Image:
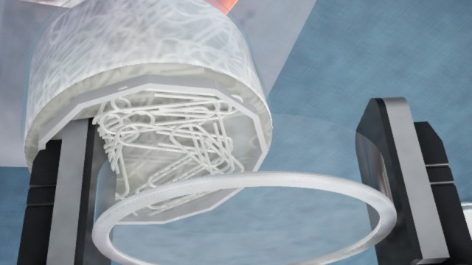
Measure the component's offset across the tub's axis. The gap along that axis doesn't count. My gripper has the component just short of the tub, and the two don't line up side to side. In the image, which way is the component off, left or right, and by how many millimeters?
Right, 18 mm
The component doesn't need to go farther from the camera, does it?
Yes, it does.
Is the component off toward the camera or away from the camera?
toward the camera
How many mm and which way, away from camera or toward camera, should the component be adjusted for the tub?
4 mm away from the camera.
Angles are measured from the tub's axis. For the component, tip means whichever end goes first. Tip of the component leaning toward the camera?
Yes
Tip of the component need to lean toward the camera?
No
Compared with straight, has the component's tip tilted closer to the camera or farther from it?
Closer to the camera.
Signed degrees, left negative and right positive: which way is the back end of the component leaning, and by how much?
-9°
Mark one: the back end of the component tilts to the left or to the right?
left
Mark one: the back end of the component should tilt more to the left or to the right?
right
